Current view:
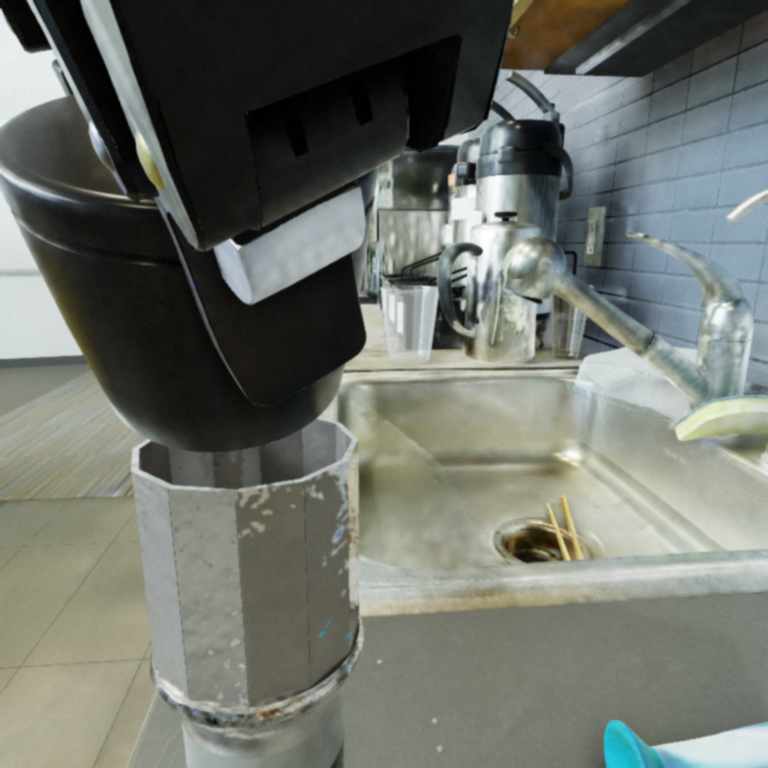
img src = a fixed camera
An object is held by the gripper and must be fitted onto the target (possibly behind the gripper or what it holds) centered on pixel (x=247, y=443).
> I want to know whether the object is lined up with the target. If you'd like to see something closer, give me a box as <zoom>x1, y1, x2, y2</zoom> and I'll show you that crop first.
<zoom>40, 220, 460, 640</zoom>
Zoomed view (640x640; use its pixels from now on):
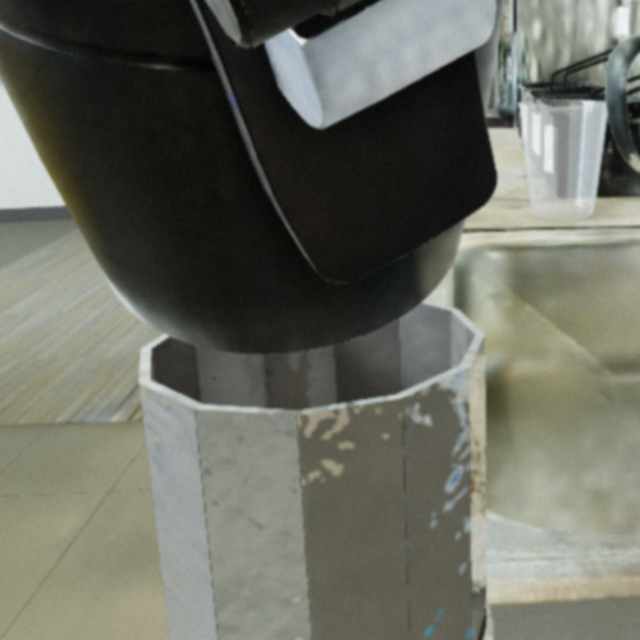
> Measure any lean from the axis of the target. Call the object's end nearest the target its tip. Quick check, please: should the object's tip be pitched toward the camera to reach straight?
Yes
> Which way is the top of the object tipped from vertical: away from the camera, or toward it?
toward
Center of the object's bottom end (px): [290, 229]
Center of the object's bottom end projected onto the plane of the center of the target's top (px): [297, 332]
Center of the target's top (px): [316, 341]
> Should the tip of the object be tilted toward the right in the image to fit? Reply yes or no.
no
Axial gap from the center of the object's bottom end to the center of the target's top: 16.2 mm
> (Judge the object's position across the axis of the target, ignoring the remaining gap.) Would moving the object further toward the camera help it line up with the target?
Yes
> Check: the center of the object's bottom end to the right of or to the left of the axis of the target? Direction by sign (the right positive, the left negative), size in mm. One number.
-2.6
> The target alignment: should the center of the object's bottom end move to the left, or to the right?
Right
